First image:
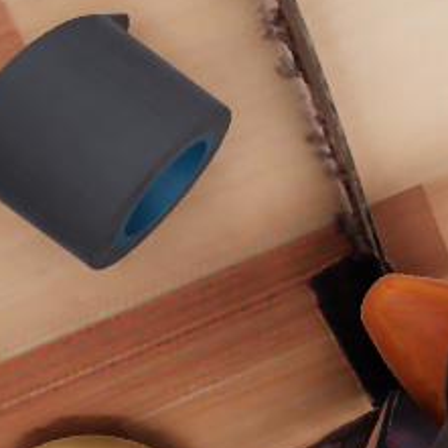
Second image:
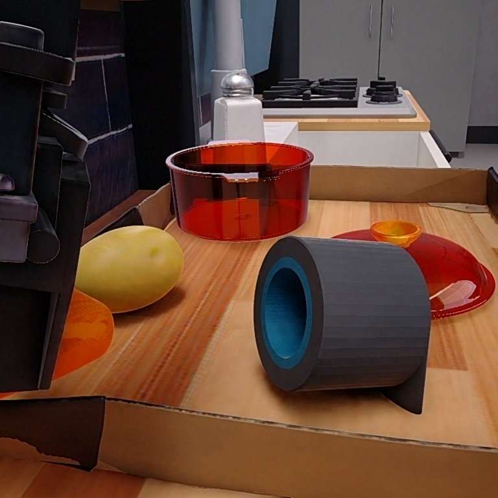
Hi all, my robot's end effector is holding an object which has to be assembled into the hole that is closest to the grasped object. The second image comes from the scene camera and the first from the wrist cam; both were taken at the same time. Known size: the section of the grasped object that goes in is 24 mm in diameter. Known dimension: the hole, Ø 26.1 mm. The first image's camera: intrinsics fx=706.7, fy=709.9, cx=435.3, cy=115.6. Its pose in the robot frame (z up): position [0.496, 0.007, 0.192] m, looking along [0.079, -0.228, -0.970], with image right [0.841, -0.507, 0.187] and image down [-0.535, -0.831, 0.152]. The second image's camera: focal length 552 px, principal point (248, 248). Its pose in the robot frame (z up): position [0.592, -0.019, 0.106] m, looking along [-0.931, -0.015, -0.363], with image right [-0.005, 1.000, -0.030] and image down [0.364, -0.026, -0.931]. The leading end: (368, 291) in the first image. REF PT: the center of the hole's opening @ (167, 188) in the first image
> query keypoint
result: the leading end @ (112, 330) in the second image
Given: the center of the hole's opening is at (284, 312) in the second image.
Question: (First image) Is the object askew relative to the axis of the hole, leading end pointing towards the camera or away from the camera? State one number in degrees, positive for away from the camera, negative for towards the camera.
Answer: 3.0
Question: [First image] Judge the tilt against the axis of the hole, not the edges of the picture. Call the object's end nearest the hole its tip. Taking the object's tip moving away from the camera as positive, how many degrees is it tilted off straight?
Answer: 3.0°
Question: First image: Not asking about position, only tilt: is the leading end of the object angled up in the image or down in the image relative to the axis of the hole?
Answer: Down
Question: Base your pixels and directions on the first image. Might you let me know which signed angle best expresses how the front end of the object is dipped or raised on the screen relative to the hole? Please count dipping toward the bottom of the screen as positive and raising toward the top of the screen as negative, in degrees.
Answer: +2.5°
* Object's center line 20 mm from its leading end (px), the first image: (441, 340)
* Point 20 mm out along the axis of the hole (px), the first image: (239, 241)
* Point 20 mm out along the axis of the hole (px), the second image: (219, 311)
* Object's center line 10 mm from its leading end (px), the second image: (70, 330)
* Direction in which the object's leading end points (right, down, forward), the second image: [0.89, 0.07, 0.46]
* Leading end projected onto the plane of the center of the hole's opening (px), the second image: (294, 329)
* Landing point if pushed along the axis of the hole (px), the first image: (190, 159)
